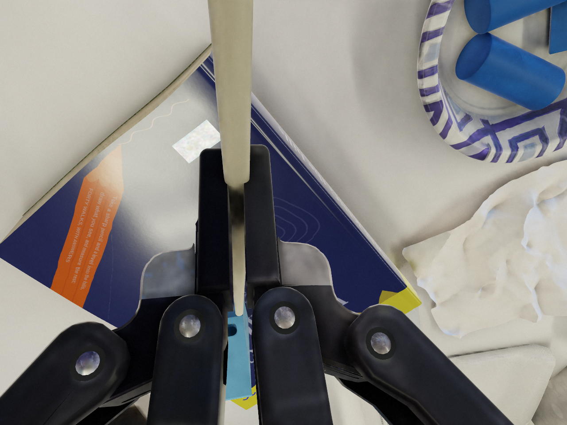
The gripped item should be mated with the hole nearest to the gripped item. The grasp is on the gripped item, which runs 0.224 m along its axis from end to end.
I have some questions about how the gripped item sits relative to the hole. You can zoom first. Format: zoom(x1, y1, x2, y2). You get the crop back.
zoom(180, 290, 280, 390)
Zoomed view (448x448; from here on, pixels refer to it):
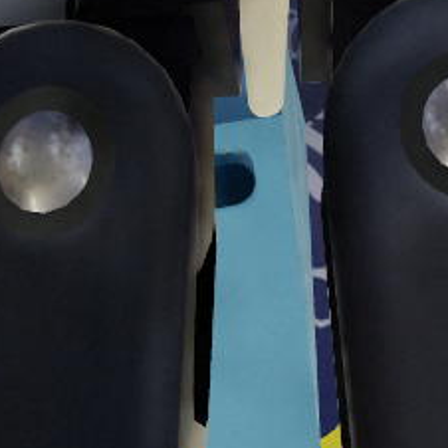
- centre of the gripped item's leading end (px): (266, 104)
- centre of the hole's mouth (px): (223, 177)
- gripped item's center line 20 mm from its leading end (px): (264, 64)
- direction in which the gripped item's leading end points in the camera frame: [-0.09, 0.46, 0.88]

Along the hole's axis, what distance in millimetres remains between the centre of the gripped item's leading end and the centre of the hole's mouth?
Unclear from nearly end-on: about 12 to 38 mm. A side view would help.
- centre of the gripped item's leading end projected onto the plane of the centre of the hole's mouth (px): (268, 142)
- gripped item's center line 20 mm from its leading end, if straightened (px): (264, 70)

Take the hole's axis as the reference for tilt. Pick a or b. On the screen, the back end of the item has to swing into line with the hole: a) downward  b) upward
a

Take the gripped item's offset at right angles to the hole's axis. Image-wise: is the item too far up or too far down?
Too far up

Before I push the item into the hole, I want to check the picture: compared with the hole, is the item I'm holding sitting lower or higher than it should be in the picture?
higher
